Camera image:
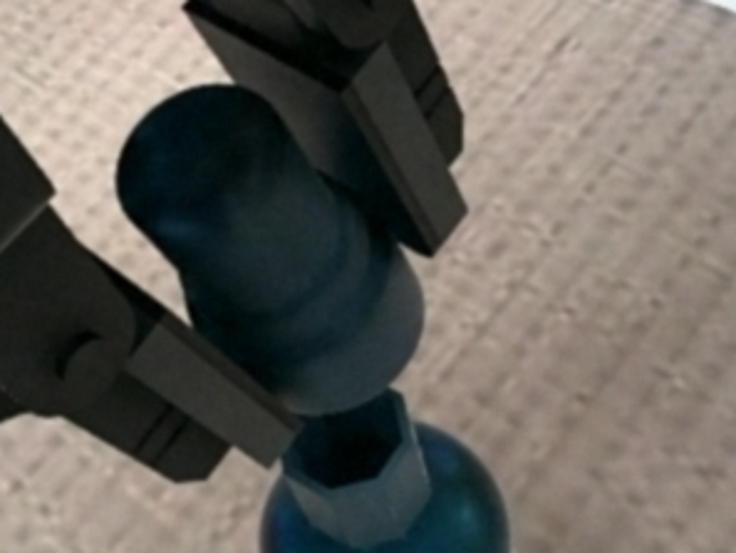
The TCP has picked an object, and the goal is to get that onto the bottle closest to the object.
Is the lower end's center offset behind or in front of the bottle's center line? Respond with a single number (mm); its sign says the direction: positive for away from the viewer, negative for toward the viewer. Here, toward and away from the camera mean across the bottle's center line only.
5.1
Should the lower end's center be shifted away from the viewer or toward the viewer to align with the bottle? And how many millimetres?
toward, 5.1 mm
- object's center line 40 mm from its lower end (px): (191,170)
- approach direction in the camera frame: [0.22, 0.55, 0.81]
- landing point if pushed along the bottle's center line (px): (353,394)
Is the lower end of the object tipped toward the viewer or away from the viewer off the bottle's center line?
away
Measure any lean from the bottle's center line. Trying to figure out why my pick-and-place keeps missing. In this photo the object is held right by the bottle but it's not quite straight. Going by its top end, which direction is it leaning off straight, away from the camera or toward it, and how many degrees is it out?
Toward the camera, 6°
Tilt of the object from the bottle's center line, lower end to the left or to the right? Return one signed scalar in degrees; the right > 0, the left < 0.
11
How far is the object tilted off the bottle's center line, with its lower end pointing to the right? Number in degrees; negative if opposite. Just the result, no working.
11
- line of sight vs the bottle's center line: 29 degrees
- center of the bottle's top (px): (343,433)
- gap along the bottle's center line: 17.7 mm
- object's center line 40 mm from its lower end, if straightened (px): (251,108)
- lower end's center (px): (329,324)
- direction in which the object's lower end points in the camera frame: [0.36, 0.39, 0.84]
